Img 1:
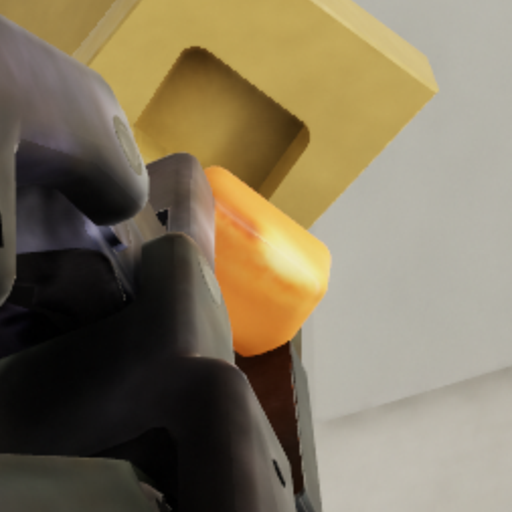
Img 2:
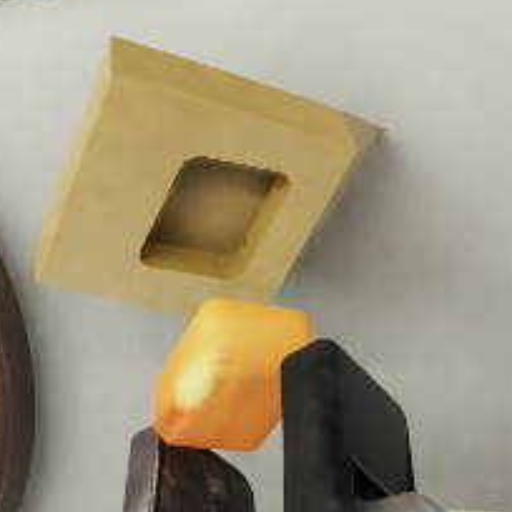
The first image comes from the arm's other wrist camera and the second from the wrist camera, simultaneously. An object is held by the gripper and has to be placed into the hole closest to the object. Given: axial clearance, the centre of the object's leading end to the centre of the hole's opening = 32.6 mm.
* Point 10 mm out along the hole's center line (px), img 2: [218, 257]
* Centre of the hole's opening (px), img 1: [220, 135]
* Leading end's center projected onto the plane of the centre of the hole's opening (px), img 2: [210, 210]
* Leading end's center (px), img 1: [242, 243]
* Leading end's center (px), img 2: [227, 344]
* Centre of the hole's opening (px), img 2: [213, 221]
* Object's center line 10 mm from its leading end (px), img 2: [233, 399]

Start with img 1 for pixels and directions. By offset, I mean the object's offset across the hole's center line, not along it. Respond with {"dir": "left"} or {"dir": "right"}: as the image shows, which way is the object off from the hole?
{"dir": "right"}

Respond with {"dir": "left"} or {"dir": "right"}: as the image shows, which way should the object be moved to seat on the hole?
{"dir": "left"}
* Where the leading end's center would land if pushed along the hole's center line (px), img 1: [236, 135]
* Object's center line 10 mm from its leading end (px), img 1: [239, 281]
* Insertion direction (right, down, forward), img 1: [0.03, -0.45, 0.89]

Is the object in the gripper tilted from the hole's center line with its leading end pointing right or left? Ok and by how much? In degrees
4.4 deg right

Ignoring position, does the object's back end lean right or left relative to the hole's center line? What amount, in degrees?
4.4 deg left
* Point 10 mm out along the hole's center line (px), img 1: [222, 165]
